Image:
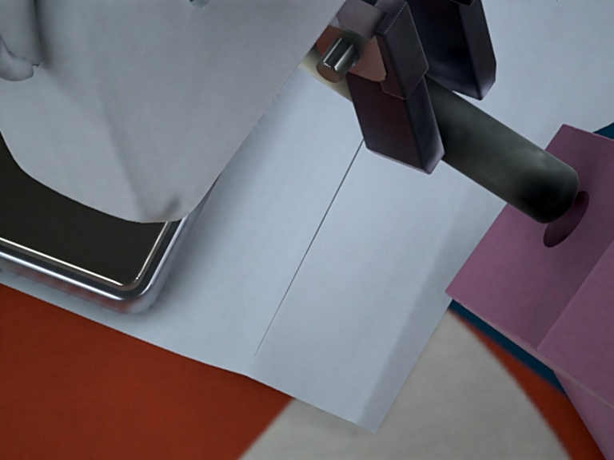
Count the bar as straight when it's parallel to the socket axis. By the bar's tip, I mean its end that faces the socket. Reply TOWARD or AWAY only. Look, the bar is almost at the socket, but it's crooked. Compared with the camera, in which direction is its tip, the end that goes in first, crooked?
TOWARD
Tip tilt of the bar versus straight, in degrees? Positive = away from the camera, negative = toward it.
-20°
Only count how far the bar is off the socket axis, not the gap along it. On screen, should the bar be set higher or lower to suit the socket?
lower
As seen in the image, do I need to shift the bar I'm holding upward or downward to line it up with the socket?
downward
